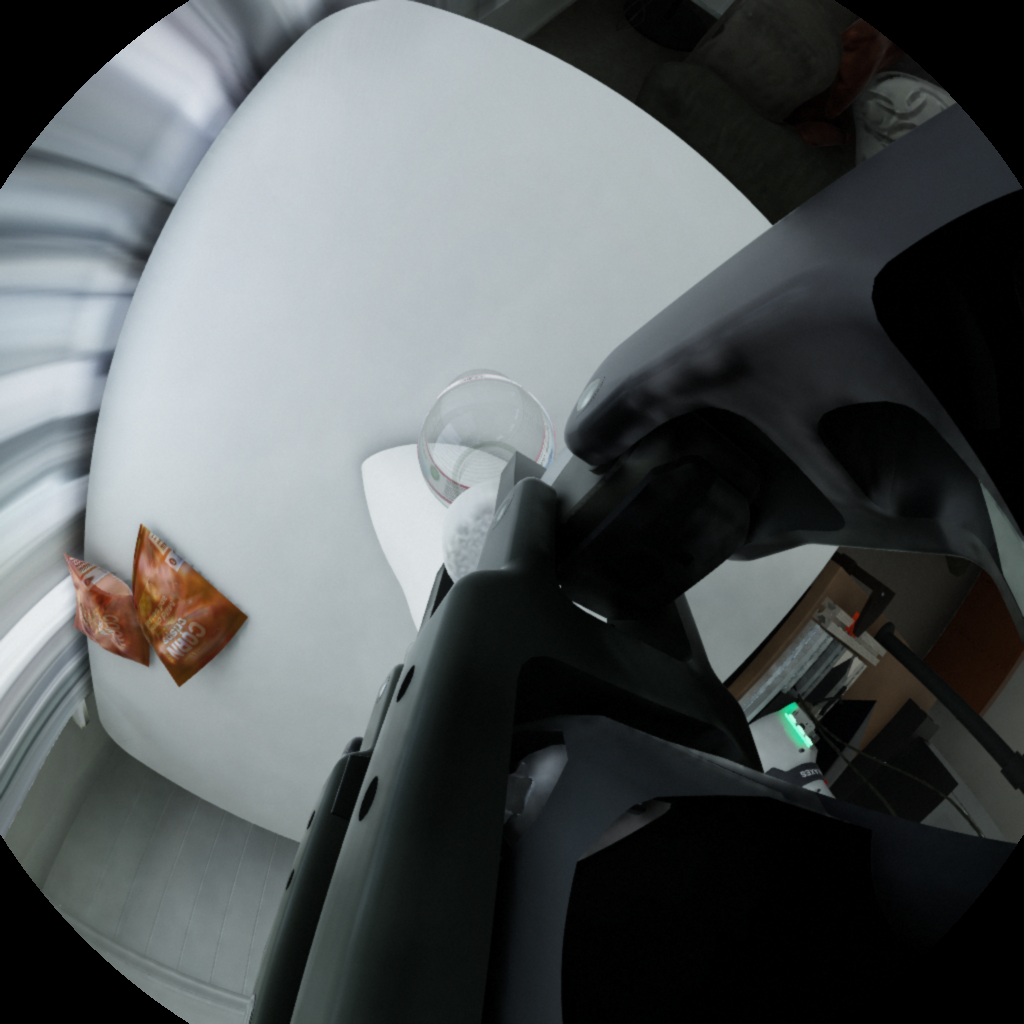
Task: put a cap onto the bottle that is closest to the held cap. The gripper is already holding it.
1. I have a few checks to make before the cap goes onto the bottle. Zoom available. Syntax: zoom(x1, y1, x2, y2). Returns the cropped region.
zoom(400, 390, 600, 590)
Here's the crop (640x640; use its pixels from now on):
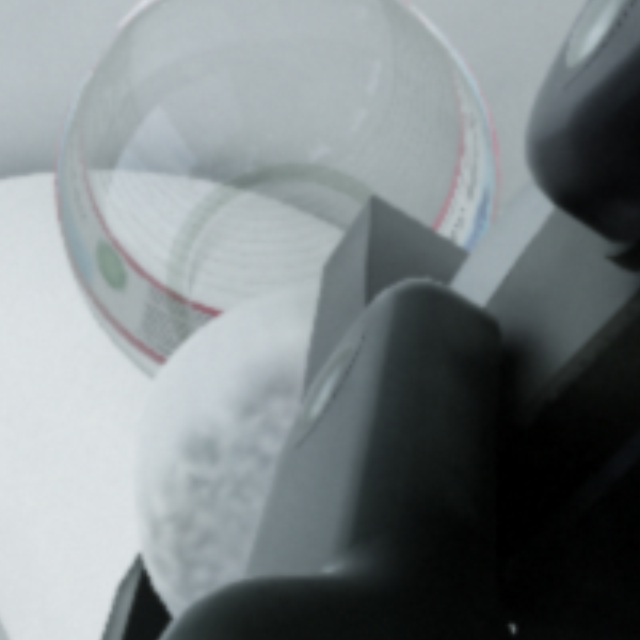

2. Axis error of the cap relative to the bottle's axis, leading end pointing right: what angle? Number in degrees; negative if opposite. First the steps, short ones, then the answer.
Leading end at (318, 451)
10 mm back along its center line: (338, 524)
If it were straight, that would be at (327, 512)
The difference has a component of 9.2 px right
At about 14.34 px/mm, that's 9.2 / 14.34 = 0.6 mm
Its rear end leans asin(0.6 / 10) = 3° that way, so its leading end points left
Answer: -3

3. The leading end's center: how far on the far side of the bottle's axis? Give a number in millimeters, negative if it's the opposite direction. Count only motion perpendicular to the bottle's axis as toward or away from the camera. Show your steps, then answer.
Leading end at (318, 451), bottle at (296, 318)
Gap along the axis ≈ 36.9 mm
Pushed straight on, it lands at (295, 299)
Its miss has a component of 18.5 px closer to the camera
Scale that way ≈ 9.25 px/mm
Offset = 18.5 / 9.25 = 2.0 mm
Answer: -2.0
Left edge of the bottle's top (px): (188, 334)
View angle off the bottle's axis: 19°
